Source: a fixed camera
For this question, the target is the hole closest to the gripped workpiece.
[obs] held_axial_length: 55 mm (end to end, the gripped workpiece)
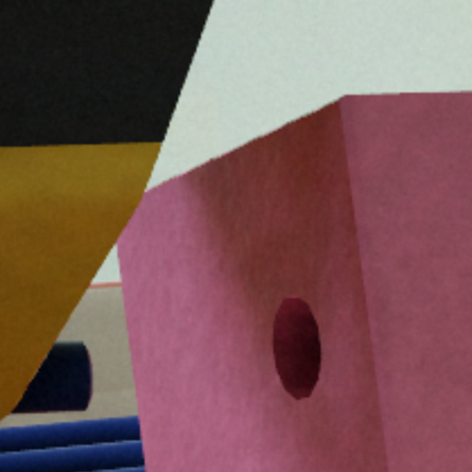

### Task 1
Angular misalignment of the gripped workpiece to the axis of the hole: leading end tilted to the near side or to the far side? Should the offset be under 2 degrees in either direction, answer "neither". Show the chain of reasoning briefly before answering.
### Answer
If it were straight, the gripped workpiece would be seen about 67° from end-on
It's seen about 79° from end-on
Its back end leans 79 - 67 = 12° to the far side, so its leading end points to the near side
=> near side
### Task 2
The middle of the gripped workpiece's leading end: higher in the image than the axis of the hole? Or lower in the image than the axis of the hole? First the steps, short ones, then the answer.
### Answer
Leading end at (87, 375), hole at (296, 347)
Gap along the axis ≈ 21.5 mm
Pushed straight in, it lands at (284, 359)
Its miss has a component of 10.8 px toward the bottom of the picture
Scale that way ≈ 9.97 px/mm
Offset = 10.8 / 9.97 = 1.1 mm
=> lower
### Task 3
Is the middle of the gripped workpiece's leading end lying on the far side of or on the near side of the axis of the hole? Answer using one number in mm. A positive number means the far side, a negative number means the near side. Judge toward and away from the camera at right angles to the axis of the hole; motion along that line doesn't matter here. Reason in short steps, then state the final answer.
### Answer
Leading end at (87, 375), hole at (296, 347)
Gap along the axis ≈ 21.5 mm
Pushed straight in, it lands at (284, 359)
Its miss has a component of 12.8 px to the far side
Scale that way ≈ 4.55 px/mm
Offset = 12.8 / 4.55 = 2.8 mm
=> +2.8
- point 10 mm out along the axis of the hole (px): (206, 354)
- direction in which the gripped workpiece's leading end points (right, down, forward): [0.94, -0.06, 0.33]
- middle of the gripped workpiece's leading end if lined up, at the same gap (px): (98, 363)
